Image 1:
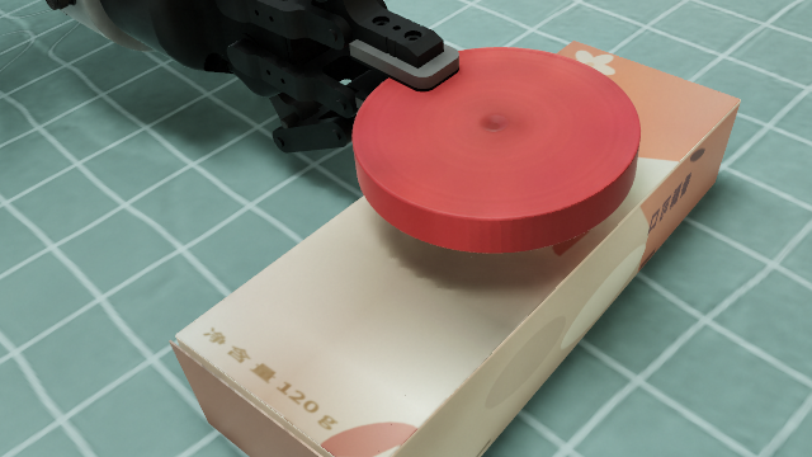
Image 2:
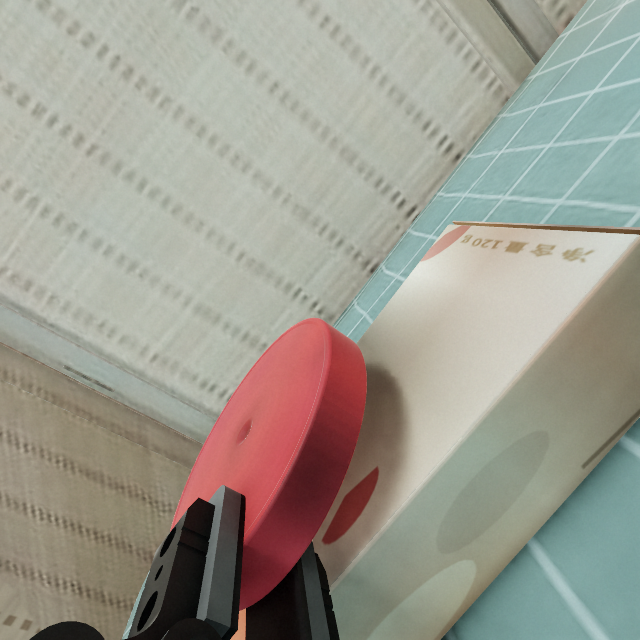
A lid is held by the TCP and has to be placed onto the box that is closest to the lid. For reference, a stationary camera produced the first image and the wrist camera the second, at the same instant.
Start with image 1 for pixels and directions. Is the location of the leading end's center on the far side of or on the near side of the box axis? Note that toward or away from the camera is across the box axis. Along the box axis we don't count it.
Far side
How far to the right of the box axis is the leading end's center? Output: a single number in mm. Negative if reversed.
1.5
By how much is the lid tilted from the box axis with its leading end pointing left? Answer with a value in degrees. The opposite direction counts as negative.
1
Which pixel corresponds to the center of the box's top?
(492,207)
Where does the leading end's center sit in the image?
(494,157)
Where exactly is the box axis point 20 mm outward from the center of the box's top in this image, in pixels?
(490,164)
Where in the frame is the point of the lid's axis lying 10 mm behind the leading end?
(494,134)
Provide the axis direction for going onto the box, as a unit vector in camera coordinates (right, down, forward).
[0.10, 0.73, 0.67]
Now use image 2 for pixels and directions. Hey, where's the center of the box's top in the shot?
(325,457)
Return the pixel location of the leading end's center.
(278,449)
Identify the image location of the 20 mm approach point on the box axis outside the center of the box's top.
(283,435)
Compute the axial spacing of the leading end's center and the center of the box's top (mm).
18.9
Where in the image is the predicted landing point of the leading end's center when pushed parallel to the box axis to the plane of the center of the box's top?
(318,471)
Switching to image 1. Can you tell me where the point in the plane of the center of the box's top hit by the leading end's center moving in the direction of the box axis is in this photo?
(496,198)
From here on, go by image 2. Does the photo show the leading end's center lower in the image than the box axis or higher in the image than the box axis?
Lower
